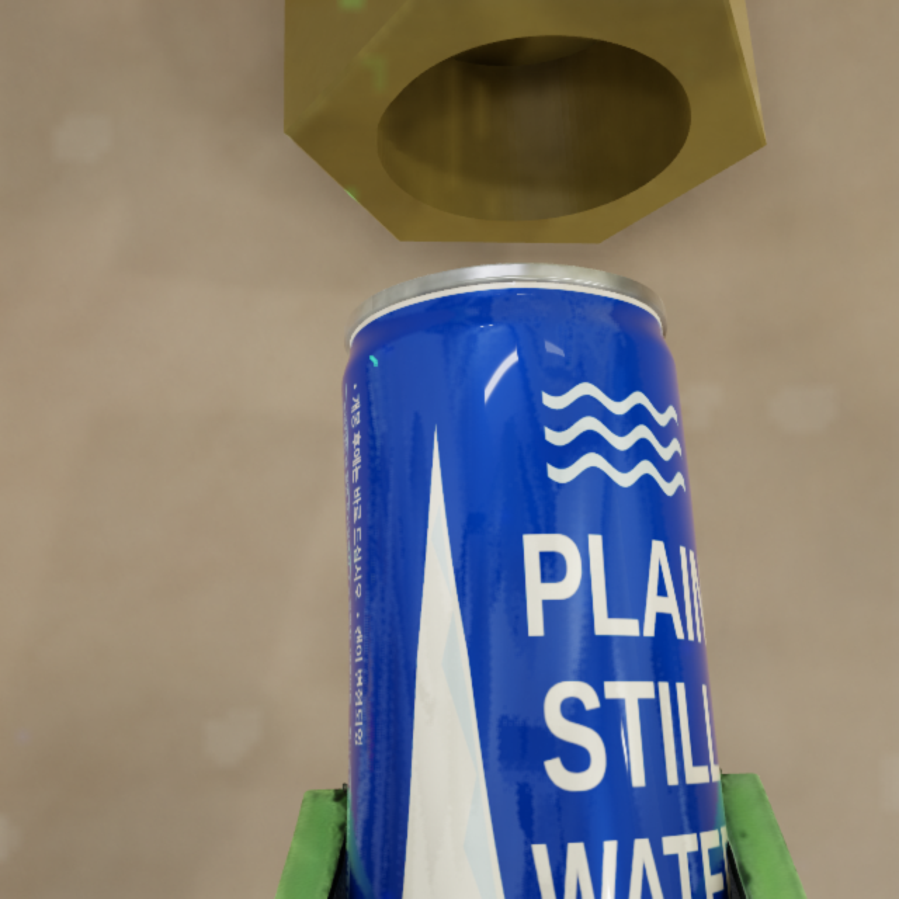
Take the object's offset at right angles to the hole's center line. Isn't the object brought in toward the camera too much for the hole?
Yes
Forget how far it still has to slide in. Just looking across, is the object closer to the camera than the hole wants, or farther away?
closer
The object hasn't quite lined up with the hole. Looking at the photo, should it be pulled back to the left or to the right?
It should be pulled back to the right.
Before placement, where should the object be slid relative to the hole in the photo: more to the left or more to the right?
It should be slid more to the right.
